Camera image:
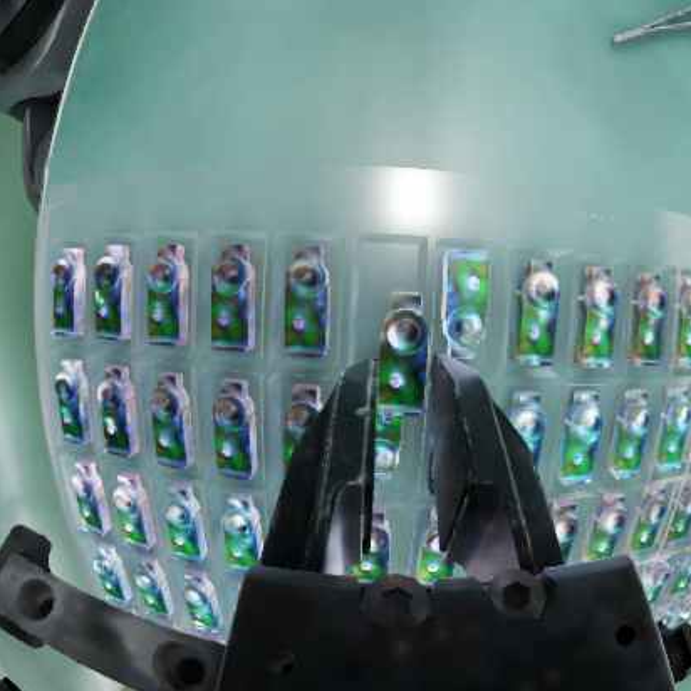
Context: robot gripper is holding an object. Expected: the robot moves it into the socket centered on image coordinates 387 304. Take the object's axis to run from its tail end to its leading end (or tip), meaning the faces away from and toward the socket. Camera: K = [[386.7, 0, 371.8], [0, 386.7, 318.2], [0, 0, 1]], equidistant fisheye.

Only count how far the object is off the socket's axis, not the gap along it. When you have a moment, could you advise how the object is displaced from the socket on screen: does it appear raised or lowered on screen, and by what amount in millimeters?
Lowered, 13 mm

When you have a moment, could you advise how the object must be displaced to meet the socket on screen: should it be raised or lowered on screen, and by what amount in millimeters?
Raised, 13 mm

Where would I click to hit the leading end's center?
[402, 350]

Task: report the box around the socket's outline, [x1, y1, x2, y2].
[347, 232, 428, 375]

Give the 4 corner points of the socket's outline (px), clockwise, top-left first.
[354, 232], [428, 236], [420, 375], [347, 371]

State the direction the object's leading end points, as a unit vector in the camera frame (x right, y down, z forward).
[0.02, -0.15, 0.99]

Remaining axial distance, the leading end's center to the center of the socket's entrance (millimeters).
Hard to tell when looking along the axis: about 0 to 12 mm. A side view would help.

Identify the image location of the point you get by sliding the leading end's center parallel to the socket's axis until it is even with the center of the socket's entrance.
[401, 348]

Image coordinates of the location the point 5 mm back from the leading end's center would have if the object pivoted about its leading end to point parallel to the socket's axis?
[404, 353]
